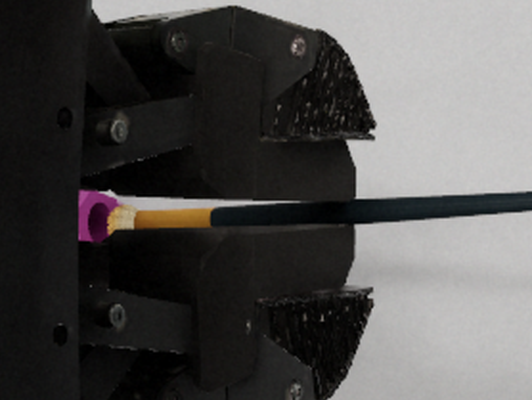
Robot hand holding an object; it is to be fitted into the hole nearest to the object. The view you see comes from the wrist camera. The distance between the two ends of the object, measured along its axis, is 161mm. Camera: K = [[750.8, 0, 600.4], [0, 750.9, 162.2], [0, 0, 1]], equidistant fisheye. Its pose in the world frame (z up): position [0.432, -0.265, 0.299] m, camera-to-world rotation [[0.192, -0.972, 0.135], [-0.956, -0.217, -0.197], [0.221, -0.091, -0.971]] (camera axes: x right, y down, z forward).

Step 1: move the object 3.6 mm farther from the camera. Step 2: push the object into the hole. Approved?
No. That move goes the wrong way. Shift the object 3.6 mm closer to the camera. Then push it straight in.
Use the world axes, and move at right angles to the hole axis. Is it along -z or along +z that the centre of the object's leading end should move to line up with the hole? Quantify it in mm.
+z, 3.2 mm
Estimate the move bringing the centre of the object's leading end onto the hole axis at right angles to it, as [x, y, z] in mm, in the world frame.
[-0.2, 1.6, 3.2]
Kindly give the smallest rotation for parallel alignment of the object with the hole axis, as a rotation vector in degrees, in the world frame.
[0, 0, 0]
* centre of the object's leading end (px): (111, 223)
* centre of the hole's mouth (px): (99, 223)
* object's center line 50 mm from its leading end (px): (213, 219)
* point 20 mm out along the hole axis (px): (136, 221)
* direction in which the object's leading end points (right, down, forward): [-0.97, 0.07, 0.22]
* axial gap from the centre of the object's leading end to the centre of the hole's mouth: 2.3 mm
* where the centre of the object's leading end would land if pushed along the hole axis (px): (107, 224)
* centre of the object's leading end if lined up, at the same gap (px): (104, 223)
